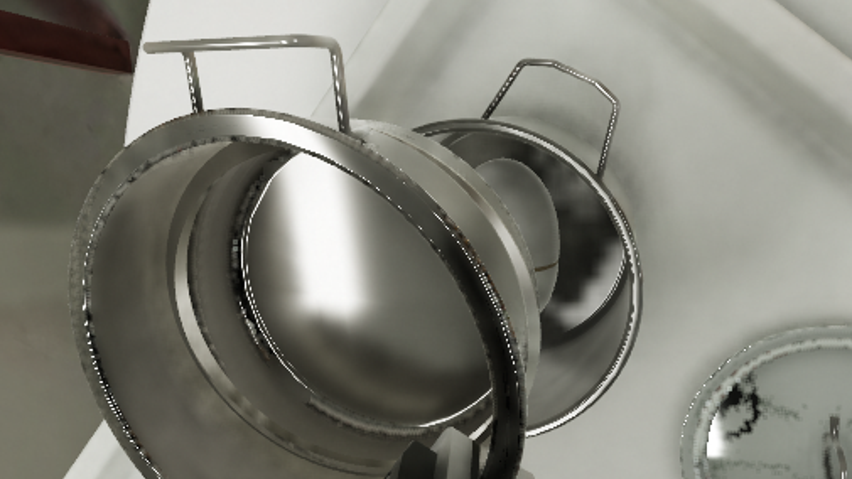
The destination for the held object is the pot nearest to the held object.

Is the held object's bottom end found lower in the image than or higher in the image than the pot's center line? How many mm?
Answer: higher, 10.2 mm
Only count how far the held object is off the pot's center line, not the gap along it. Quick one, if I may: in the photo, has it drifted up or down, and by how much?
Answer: Up, 10.2 mm
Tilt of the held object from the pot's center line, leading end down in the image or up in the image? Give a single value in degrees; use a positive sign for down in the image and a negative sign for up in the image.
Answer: -6
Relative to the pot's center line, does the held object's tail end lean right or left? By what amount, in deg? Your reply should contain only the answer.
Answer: left, 5°
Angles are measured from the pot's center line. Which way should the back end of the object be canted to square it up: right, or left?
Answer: It should be canted right.
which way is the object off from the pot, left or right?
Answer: left
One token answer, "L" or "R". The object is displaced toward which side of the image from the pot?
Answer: L
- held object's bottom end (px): (374, 286)
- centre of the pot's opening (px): (468, 287)
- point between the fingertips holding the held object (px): (464, 474)
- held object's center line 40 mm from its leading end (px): (288, 362)
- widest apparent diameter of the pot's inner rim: 313 px
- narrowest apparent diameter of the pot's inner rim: 289 px
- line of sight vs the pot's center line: 21°
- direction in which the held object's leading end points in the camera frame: [0.38, -0.30, 0.87]
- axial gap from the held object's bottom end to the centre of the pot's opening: 37.5 mm
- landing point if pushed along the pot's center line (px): (419, 249)
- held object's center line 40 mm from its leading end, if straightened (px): (302, 345)
